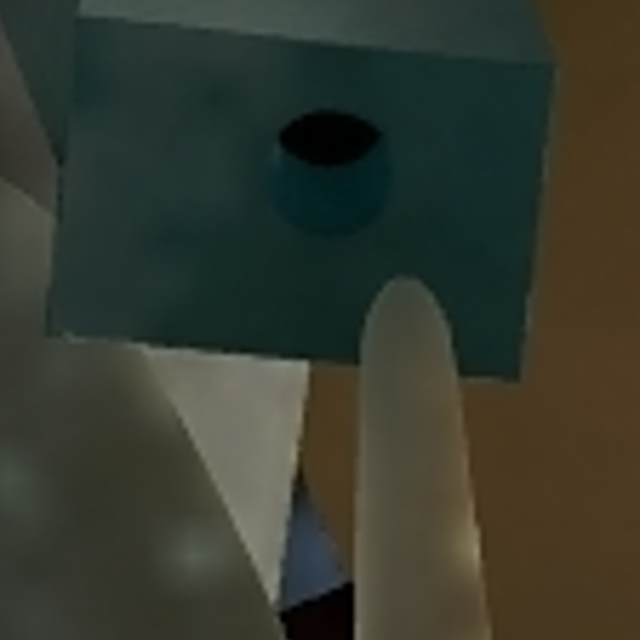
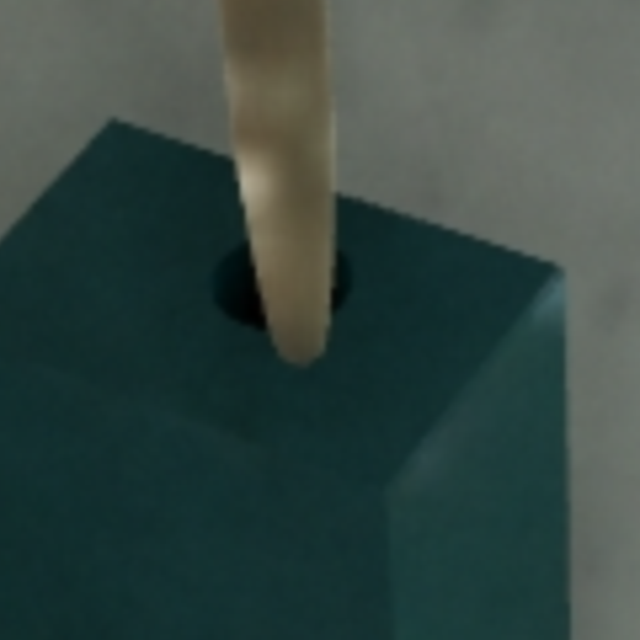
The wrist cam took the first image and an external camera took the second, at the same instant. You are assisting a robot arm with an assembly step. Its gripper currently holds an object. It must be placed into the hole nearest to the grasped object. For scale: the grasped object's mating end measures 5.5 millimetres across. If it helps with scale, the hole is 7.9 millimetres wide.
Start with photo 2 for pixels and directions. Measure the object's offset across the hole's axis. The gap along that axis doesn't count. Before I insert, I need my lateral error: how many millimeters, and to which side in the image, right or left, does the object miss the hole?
0.8 mm, right
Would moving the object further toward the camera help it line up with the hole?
No
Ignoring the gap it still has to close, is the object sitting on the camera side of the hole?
Yes
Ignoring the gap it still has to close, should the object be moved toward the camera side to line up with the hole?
No
